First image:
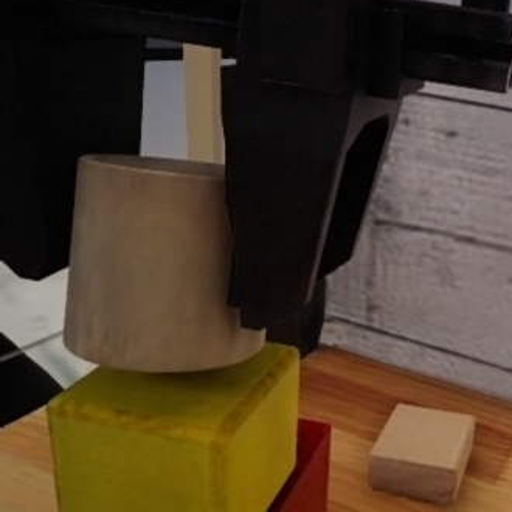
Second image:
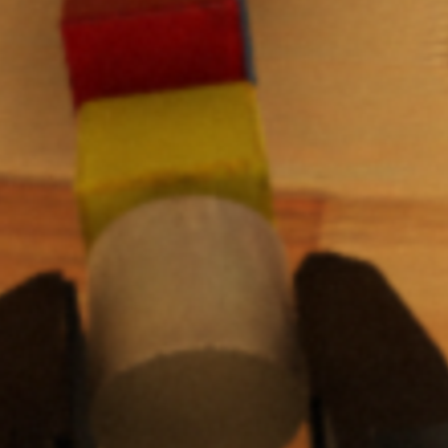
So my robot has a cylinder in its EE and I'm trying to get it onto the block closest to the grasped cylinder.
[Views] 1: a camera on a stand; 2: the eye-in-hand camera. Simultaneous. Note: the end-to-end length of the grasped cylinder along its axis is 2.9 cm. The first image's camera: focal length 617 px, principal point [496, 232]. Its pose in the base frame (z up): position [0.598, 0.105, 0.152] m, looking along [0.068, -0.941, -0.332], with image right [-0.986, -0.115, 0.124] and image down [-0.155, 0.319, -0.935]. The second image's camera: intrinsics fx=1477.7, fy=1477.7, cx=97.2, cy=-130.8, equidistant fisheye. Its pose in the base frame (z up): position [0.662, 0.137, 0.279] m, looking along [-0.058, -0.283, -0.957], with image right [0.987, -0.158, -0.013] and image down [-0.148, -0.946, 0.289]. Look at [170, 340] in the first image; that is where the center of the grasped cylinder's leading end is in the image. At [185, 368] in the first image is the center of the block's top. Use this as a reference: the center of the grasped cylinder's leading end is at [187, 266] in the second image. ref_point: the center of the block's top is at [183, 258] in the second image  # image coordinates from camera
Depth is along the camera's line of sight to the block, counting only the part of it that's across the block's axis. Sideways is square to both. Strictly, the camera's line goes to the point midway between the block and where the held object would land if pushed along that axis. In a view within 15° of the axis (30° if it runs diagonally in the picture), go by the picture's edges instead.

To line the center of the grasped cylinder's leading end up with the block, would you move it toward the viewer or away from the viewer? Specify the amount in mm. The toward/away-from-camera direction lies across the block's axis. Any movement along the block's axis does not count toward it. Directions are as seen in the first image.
2 mm away

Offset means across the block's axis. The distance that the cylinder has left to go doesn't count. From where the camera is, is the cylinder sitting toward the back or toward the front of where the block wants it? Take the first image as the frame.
front

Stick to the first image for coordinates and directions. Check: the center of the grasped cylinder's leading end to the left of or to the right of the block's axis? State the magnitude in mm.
2 mm left

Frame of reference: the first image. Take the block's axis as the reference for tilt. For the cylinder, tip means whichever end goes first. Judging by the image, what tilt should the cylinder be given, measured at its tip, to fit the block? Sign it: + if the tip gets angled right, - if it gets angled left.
8°

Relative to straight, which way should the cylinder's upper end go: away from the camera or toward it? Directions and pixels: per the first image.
Its upper end should go toward the camera.

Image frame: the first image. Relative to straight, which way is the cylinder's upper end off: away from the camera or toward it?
Its upper end is off away from the camera.
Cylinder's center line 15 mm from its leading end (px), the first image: [179, 251]
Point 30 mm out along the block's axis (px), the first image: [177, 202]
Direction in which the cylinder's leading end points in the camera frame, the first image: [-0.17, 0.98, 0.12]
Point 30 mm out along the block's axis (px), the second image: [192, 375]
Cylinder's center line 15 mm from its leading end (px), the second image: [192, 342]
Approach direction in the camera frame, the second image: [0.01, -0.29, 0.96]
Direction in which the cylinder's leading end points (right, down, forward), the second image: [0.00, -0.49, 0.87]
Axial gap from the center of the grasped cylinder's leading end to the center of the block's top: 7 mm
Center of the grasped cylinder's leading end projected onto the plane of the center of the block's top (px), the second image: [185, 242]
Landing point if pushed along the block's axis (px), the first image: [172, 376]
